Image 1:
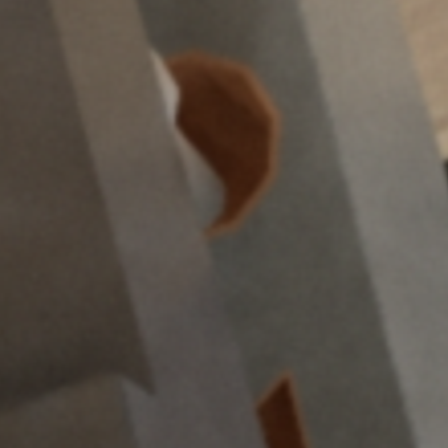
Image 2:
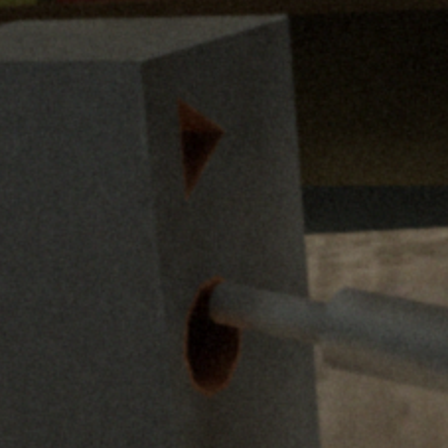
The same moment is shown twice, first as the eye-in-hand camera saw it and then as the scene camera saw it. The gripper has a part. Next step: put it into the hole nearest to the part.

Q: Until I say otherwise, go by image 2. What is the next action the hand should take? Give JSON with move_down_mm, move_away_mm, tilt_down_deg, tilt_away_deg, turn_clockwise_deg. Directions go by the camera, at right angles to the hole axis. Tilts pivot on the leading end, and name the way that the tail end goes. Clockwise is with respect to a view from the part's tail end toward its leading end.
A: {"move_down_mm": 4.0, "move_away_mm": 1.4, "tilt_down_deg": -7, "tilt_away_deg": -1, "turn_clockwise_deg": 0}
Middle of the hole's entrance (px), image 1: [186, 147]
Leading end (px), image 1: [193, 200]
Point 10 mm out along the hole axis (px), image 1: [135, 106]
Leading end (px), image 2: [219, 301]
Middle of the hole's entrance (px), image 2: [214, 336]
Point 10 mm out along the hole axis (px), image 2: [291, 343]
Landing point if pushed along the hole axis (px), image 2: [211, 301]
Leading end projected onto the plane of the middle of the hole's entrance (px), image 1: [198, 204]

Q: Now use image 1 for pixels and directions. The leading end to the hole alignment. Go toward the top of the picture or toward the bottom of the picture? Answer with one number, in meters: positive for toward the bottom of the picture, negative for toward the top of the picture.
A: -0.0041
